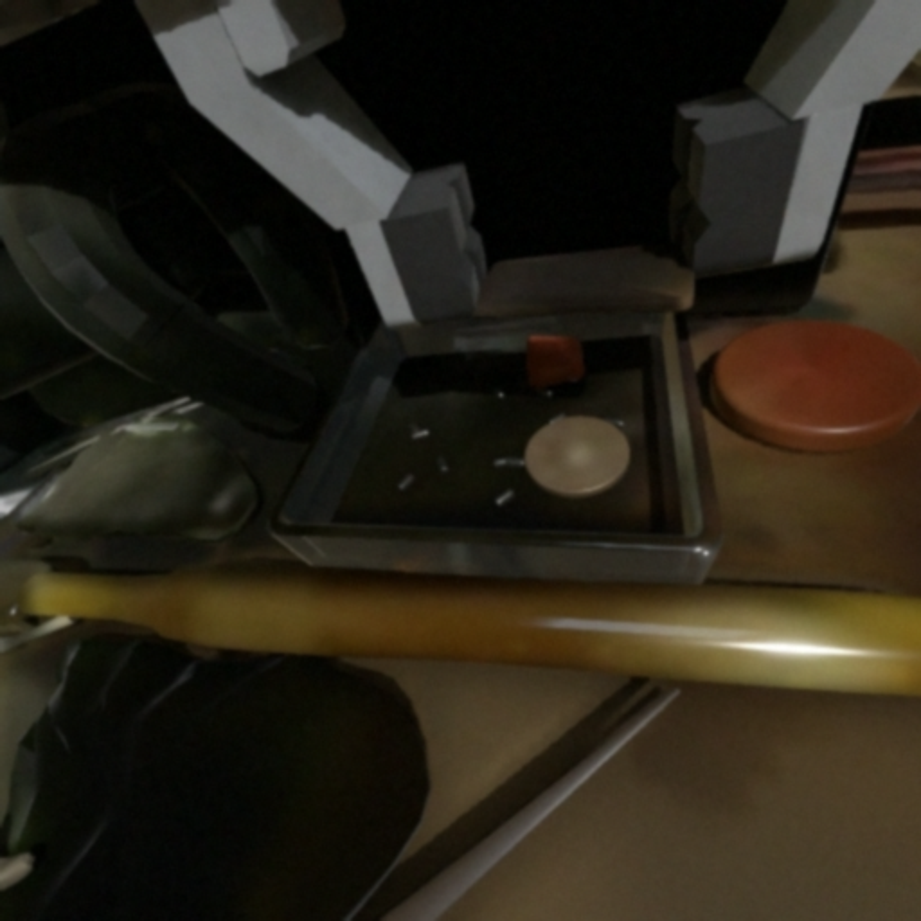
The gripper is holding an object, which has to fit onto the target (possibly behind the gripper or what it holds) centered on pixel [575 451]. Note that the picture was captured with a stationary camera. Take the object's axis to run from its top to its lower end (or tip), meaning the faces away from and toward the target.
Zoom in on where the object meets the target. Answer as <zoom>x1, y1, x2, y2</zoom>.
<zoom>390, 210, 800, 620</zoom>
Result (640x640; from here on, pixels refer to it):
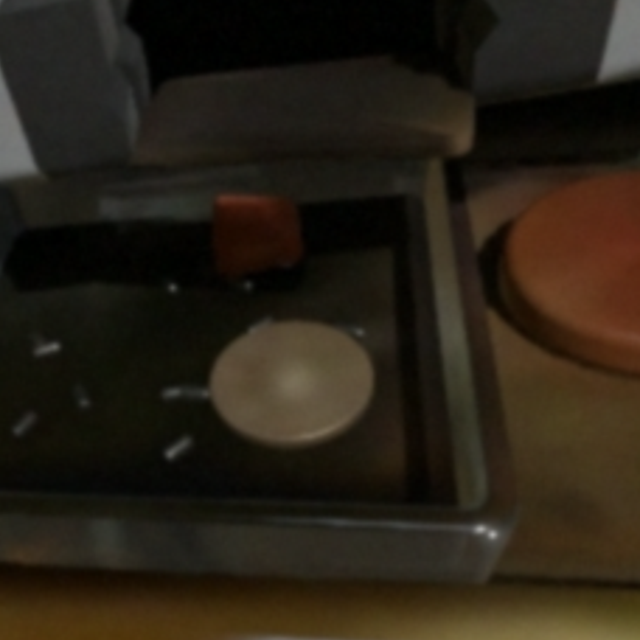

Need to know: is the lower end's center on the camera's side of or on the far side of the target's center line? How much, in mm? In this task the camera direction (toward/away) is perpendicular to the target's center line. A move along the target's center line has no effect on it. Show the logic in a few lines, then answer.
Lower end at (292, 123), target at (288, 375)
Gap along the axis ≈ 32.0 mm
Pushed straight on, it lands at (310, 353)
Its miss has a component of 19.9 px away from the camera
Scale that way ≈ 5.84 px/mm
Offset = 19.9 / 5.84 = 3.4 mm
So: Far side, 3.4 mm

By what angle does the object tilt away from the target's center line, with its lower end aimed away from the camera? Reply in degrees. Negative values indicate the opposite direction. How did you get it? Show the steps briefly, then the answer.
If it were straight, the object would be seen about 60° from end-on
It's seen about 62° from end-on
Its top leans 62 - 60 = 2° away from the camera, so its lower end points towards the camera
So: -2
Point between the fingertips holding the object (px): (290, 120)
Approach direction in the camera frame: [0.25, 0.65, 0.72]
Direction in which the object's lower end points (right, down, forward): [0.25, 0.67, 0.69]
